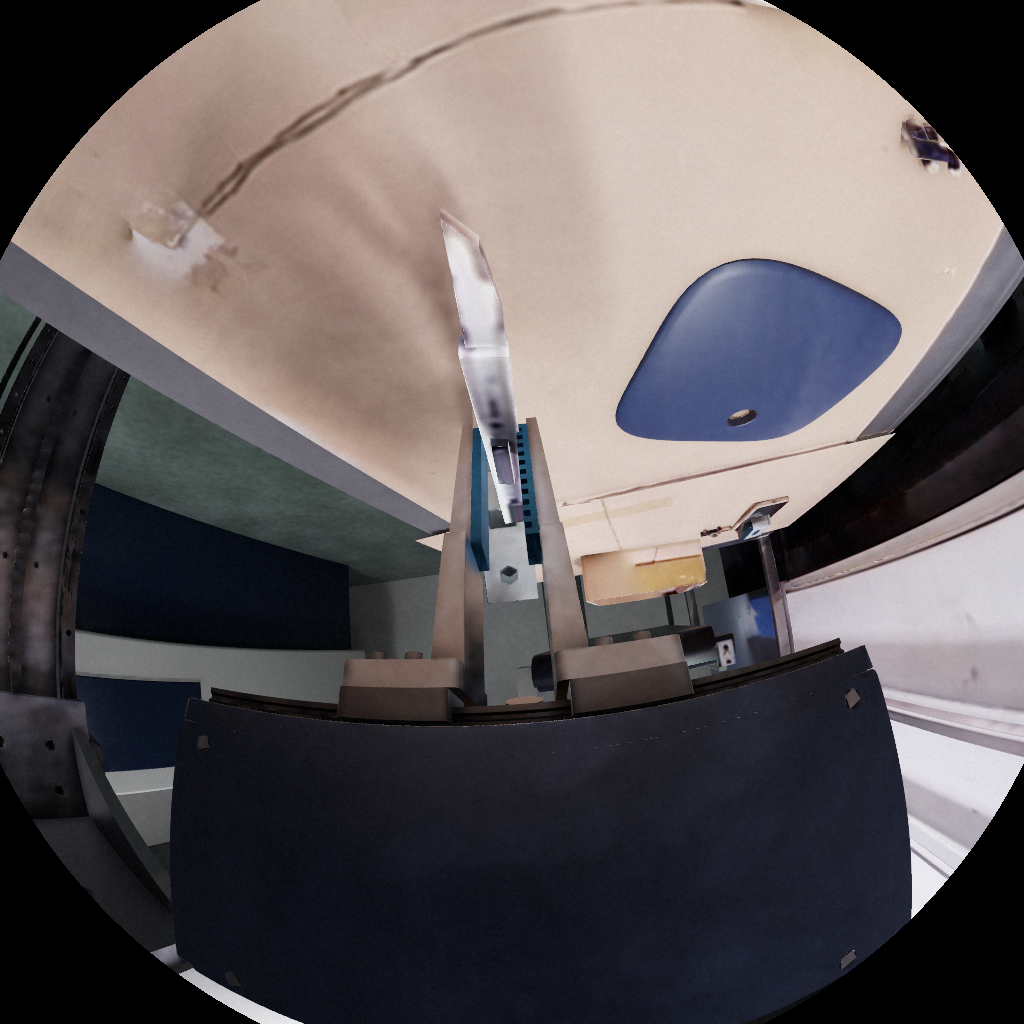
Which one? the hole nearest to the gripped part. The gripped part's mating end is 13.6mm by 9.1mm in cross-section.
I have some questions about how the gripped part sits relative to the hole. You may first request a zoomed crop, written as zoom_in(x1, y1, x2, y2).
zoom_in(450, 470, 560, 580)
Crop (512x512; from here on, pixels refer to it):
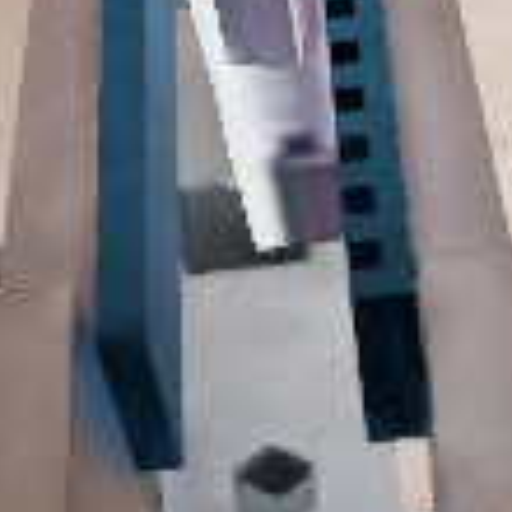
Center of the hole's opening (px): [244, 223]
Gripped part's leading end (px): [311, 211]
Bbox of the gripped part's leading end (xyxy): [251, 170, 373, 253]
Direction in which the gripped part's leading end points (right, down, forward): [0.07, 0.37, 0.93]

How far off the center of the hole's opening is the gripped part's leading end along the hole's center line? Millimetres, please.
Can't tell exactly when looking along the axis: about 3 to 25 mm. A look from the side would help.
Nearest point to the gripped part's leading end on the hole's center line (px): [243, 223]
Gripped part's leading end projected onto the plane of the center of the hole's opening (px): [310, 212]

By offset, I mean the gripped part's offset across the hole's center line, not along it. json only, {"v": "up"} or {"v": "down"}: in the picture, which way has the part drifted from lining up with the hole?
{"v": "up"}

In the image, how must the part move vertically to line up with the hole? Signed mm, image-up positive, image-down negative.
-1.3 mm

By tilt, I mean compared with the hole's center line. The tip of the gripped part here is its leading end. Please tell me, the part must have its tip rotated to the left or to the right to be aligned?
To the left.

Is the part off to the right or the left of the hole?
It's off to the right.

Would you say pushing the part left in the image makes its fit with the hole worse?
No

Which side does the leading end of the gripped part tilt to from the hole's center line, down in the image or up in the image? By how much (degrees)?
20 deg down

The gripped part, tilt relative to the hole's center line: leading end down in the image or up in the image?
Down
